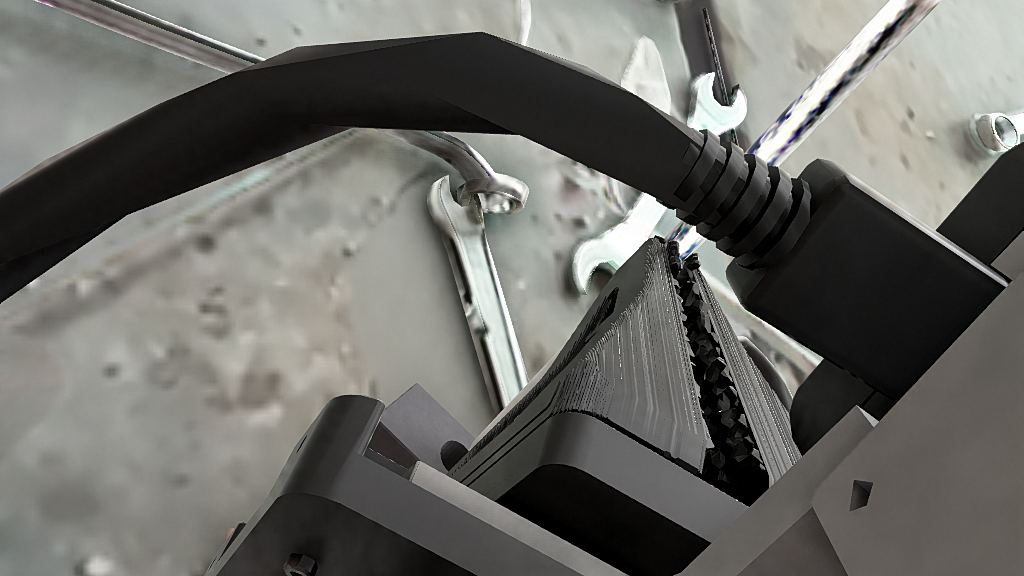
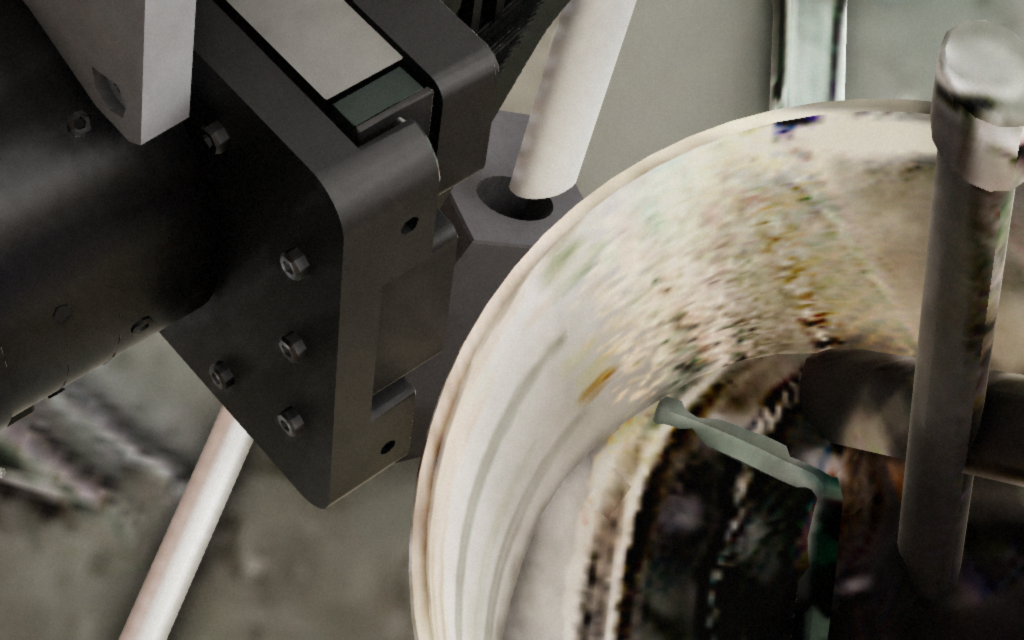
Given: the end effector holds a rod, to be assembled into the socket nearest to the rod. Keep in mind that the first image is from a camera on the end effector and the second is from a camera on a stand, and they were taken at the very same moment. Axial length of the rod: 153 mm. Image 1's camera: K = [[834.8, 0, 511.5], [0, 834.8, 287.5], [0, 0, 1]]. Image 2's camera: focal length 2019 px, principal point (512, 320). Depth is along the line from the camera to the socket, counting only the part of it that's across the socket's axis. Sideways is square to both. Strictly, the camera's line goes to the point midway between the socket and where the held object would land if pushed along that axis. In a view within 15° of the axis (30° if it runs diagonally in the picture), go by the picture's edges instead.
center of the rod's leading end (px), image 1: (480, 451)
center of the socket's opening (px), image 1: (456, 458)
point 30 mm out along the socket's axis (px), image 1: (527, 385)
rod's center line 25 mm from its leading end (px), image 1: (528, 401)
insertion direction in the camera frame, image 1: [-0.65, 0.71, 0.28]
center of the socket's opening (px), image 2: (515, 198)
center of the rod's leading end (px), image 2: (542, 186)
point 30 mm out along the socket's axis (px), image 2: (607, 78)
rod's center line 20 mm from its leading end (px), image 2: (568, 103)
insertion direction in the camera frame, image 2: [-0.51, 0.64, 0.57]
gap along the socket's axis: 6.6 mm
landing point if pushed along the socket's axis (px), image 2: (522, 211)
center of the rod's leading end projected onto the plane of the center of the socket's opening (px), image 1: (465, 466)
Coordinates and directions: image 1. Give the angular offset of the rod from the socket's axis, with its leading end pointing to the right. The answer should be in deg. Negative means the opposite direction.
0
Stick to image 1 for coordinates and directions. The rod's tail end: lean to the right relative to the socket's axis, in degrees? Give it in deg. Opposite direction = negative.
0
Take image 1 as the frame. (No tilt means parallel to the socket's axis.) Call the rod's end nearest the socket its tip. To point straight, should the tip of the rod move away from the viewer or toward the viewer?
toward
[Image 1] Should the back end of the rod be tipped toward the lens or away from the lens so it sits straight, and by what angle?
Away from the lens, 20°
